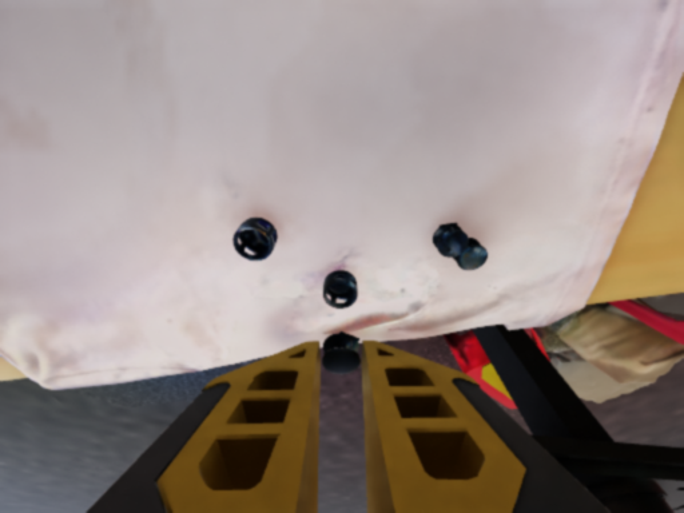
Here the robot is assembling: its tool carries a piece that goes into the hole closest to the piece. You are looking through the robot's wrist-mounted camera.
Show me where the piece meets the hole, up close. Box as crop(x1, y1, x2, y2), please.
crop(270, 220, 420, 370)
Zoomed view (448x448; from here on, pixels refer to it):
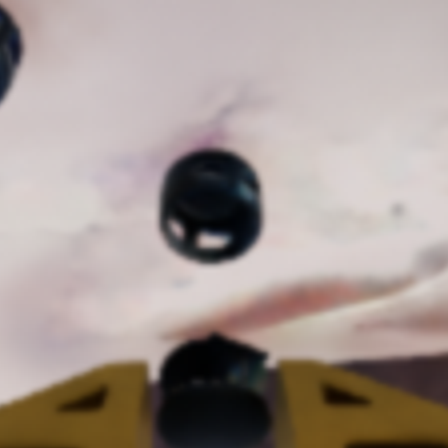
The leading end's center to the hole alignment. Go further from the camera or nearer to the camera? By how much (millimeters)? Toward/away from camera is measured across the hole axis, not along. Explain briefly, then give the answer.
Leading end at (213, 372), hole at (211, 227)
Gap along the axis ≈ 29.1 mm
Pushed straight in, it lands at (212, 218)
Its miss has a component of 8.6 px nearer to the camera
Scale that way ≈ 5.02 px/mm
Offset = 8.6 / 5.02 = 1.7 mm
=> 1.7 mm further
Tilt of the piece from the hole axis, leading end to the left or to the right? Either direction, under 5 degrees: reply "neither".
neither
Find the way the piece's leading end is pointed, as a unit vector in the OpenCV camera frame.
[-0.01, -0.53, 0.85]
